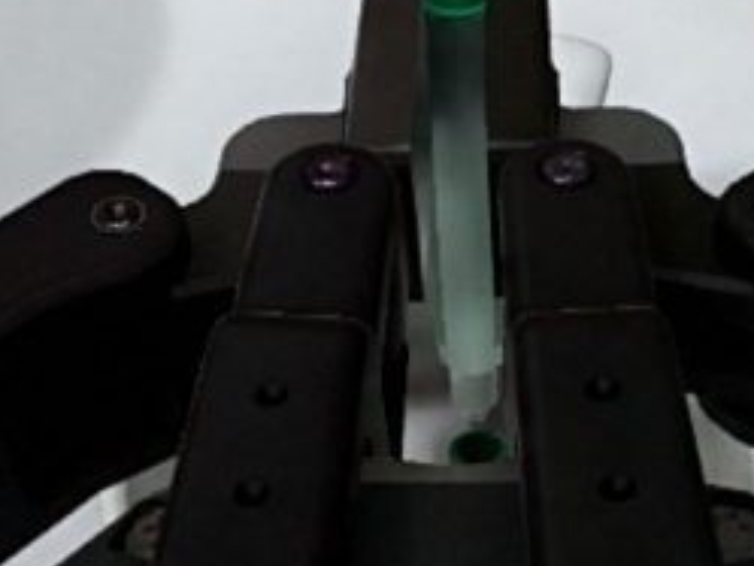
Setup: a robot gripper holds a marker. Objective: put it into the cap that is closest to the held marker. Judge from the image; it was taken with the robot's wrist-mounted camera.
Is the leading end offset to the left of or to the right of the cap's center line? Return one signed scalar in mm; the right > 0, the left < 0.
-0.2
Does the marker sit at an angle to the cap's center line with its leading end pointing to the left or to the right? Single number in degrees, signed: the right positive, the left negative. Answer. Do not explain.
0
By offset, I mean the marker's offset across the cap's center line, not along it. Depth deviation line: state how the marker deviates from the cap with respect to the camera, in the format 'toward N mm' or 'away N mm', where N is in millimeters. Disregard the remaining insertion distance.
toward 2.2 mm
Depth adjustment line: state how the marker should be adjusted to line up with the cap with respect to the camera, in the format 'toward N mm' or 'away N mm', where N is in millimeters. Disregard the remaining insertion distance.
away 2.2 mm
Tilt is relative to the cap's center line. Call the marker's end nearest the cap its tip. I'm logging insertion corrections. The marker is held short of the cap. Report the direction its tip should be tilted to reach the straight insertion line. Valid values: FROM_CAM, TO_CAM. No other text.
TO_CAM
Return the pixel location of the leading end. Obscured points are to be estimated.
(476, 424)
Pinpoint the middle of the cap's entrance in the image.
(478, 449)
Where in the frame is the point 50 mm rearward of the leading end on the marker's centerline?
(465, 228)
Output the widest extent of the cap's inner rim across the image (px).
43 px
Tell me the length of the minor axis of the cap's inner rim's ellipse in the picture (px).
31 px
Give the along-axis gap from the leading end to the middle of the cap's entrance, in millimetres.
9.1 mm
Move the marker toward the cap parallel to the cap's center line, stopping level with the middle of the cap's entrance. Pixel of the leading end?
(478, 459)
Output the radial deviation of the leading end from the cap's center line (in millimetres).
2.2 mm
